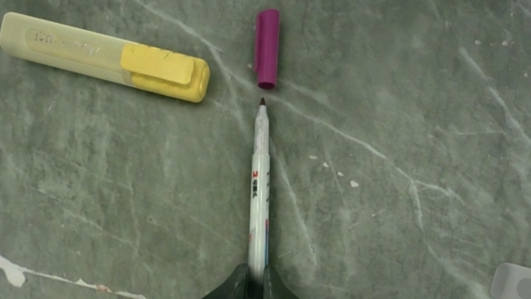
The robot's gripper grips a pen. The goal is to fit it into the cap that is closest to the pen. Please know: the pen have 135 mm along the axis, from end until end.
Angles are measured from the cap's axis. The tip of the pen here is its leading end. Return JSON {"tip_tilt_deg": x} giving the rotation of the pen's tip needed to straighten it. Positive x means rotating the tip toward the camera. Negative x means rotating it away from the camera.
{"tip_tilt_deg": 7}
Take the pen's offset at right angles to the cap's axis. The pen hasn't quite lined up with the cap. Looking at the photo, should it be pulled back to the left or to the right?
It should be pulled back to the right.
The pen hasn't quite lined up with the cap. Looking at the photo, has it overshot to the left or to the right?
It has overshot to the left.
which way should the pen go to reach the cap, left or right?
right
